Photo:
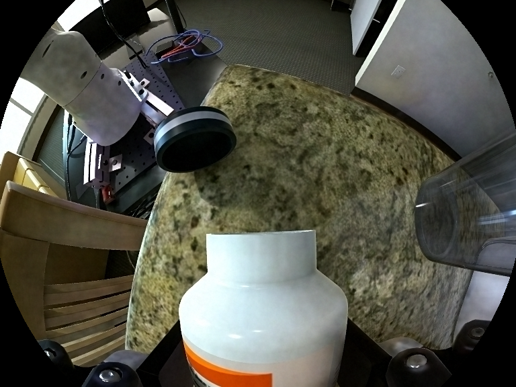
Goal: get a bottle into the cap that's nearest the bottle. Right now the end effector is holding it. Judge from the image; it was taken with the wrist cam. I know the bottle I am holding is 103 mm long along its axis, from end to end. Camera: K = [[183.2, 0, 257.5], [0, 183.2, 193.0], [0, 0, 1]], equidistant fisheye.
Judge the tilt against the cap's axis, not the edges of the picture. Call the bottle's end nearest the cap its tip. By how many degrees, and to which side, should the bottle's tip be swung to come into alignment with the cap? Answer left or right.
18 degrees, left
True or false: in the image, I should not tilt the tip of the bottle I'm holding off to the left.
False
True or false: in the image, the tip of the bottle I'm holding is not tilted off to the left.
True
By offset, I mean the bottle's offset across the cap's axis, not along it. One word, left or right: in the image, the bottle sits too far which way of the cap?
right
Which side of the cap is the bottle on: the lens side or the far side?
the lens side
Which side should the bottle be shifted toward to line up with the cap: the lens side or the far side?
the far side
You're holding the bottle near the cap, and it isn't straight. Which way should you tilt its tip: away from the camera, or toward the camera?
away
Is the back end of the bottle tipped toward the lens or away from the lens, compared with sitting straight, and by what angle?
Away from the lens, 2°
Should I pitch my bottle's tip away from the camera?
Yes.
